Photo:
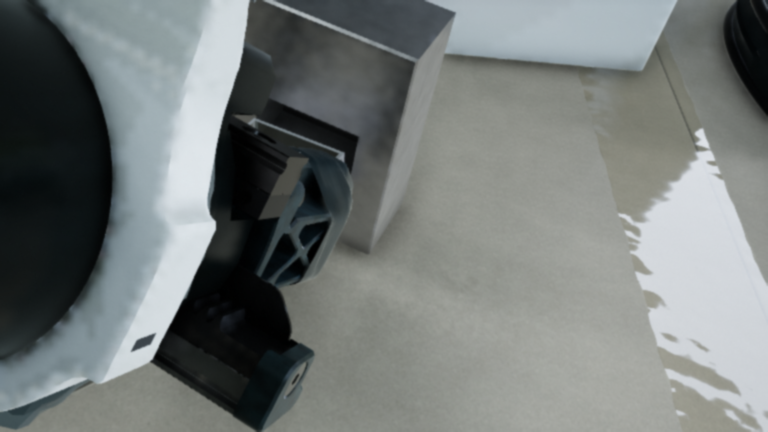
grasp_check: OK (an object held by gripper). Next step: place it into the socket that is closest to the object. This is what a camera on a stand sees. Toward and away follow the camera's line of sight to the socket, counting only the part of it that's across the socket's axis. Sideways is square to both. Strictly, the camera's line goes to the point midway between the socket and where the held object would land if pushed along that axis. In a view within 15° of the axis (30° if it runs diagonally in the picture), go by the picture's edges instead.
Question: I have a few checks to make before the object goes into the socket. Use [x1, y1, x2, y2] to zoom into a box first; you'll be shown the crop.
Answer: [190, 70, 410, 290]
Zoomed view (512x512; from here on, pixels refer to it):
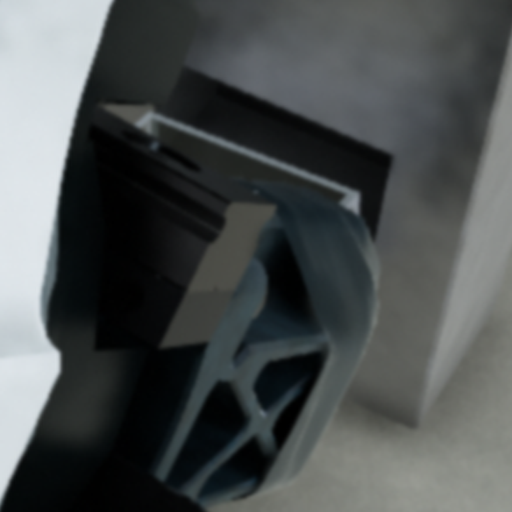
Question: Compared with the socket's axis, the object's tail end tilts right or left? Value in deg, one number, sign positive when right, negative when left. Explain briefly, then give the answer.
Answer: Leading end at (253, 201)
10 mm back along its center line: (206, 247)
If it were straight, that would be at (212, 248)
The difference has a component of 5.6 px left
At about 8.76 px/mm, that's 5.6 / 8.76 = 0.6 mm
Its tail end leans asin(0.6 / 10) = 3° that way, so its leading end points right
Final answer: -3
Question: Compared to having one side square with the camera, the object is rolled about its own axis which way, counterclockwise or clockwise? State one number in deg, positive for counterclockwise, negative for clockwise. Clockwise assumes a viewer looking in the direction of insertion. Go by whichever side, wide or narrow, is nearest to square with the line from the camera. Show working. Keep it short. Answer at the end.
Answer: Across its leading end, its midline runs from (153, 161) to (358, 242)
Square to the camera, that would run from (167, 113) to (338, 287)
So it's rolled about 35° counterclockwise
Final answer: 35
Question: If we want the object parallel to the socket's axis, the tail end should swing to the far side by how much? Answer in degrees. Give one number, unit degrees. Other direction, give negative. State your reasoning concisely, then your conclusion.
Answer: If it were straight, the object would be seen about 46° from end-on
It's seen about 50° from end-on
Its tail end leans 50 - 46 = 4° to the far side, so its leading end points to the near side
Final answer: -4
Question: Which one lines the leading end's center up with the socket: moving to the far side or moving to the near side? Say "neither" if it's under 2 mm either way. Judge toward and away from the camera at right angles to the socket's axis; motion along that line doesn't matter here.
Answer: Near side
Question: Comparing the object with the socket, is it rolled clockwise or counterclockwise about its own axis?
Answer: Counterclockwise
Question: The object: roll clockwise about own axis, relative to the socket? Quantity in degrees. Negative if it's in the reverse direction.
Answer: -7
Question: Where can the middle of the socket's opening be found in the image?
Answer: (266, 159)
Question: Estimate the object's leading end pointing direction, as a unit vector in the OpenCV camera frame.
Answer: [0.47, -0.58, 0.66]
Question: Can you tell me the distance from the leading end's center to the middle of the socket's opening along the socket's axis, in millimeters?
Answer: 2.7
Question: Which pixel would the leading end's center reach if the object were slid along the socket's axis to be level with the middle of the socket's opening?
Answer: (264, 188)
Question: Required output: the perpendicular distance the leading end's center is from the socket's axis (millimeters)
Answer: 4.5
